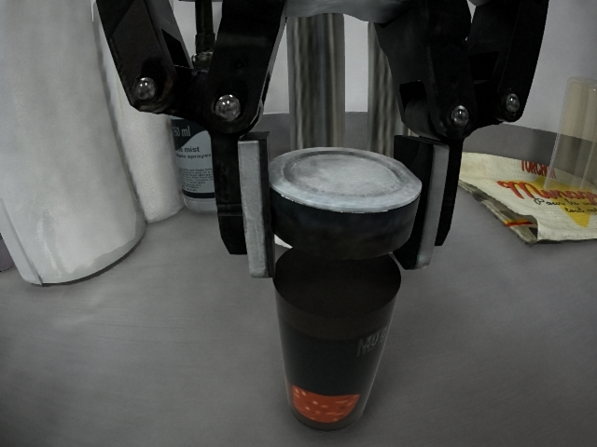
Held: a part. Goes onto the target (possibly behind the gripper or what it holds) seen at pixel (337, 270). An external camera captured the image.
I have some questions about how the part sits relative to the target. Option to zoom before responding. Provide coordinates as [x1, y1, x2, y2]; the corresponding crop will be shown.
[260, 100, 490, 330]
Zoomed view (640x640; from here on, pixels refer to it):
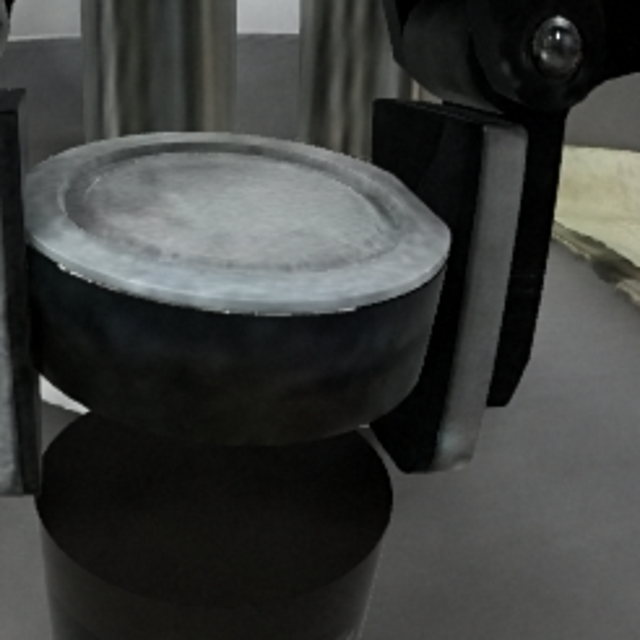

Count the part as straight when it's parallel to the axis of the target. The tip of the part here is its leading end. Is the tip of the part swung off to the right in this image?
No.

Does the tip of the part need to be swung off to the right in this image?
Yes.

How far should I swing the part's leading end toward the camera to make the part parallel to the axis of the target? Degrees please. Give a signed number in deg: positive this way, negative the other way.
3

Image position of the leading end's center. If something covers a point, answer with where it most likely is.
(222, 316)

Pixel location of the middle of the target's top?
(214, 475)

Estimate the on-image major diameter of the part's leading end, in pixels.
406 px

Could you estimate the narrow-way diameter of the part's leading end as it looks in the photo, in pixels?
208 px

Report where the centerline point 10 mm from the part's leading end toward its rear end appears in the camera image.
(231, 224)

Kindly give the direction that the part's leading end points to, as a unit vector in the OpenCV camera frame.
[-0.01, 0.85, 0.53]

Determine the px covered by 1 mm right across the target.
9.0

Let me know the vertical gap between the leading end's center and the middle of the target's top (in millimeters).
19.6 mm

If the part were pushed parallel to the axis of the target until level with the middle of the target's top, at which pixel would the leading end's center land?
(215, 474)

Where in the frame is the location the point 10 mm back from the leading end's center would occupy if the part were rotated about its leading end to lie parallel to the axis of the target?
(226, 221)
